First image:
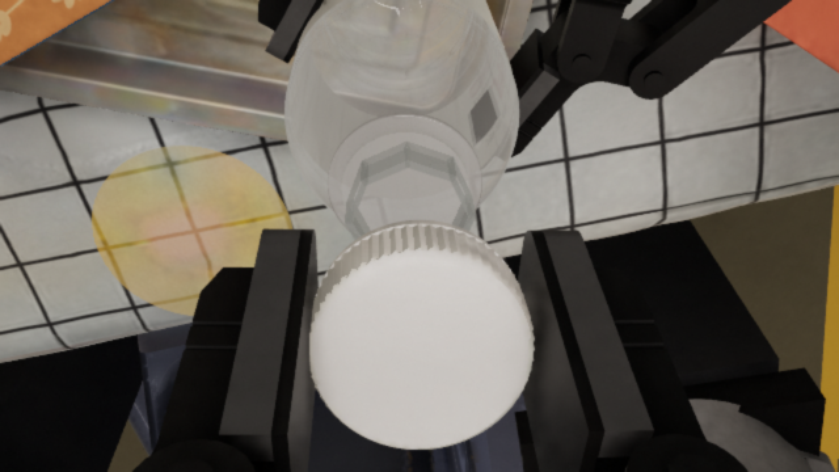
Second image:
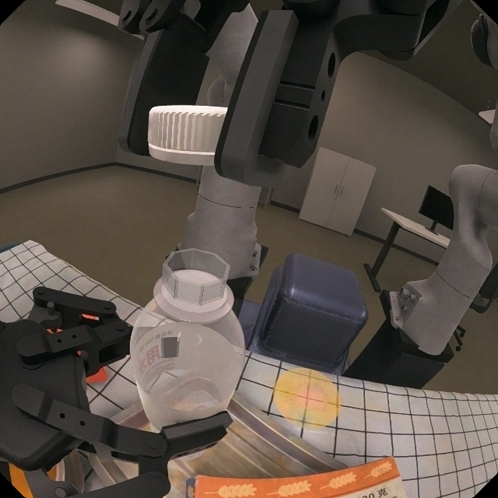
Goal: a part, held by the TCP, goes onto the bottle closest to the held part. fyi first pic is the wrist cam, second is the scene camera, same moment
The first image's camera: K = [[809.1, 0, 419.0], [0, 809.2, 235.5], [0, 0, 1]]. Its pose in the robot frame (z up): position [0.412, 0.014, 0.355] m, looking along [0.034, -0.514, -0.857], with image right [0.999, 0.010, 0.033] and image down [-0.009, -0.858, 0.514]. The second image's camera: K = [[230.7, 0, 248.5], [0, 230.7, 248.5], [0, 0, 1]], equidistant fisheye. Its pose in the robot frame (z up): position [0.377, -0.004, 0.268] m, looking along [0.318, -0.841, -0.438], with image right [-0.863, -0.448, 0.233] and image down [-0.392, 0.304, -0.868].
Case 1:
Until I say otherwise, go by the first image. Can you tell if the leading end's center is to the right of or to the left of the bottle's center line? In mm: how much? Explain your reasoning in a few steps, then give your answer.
Leading end at [418, 316], bottle at [411, 219]
Gap along the axis ≈ 39.1 mm
Pushed straight on, it lands at [411, 188]
Its miss has a component of 1.8 px right
Scale that way ≈ 5.41 px/mm
Offset = 1.8 / 5.41 = 0.3 mm
Answer: 0.3 mm right

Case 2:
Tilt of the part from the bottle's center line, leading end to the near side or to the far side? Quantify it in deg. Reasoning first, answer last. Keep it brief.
If it were straight, the part would be seen about 37° from end-on
It's seen about 26° from end-on
Its tail end leans 37 - 26 = 11° to the near side, so its leading end points to the far side
Answer: 11° to the far side

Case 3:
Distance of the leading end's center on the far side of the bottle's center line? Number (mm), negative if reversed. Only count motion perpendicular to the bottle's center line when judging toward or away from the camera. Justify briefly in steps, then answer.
The first image: leading end at [418, 316], bottle at [411, 219]
The second image: leading end at [203, 151], bottle at [196, 265]
Let g be the gap along the axis, d the offset away from the first image's camera, and s the offset to the right in the first image
s ≈ 0.3 mm
In the first image it looks 13.7 mm out along the axis: 0.5 g + 0.87 d = 13.7
In the second image it looks 30.1 mm out along the axis: 0.84 g + 0.46 d + 0.28 s = 30.1
Solving: g = 39.6 mm, d = -7.0 mm
Answer: -7.0
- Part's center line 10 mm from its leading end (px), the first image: [421, 349]
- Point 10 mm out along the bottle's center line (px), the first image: [412, 247]
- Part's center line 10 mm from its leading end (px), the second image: [206, 115]
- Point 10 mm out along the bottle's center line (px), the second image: [200, 240]
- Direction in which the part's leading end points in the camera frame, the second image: [-0.14, 0.80, 0.58]
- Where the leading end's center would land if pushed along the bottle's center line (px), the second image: [184, 272]
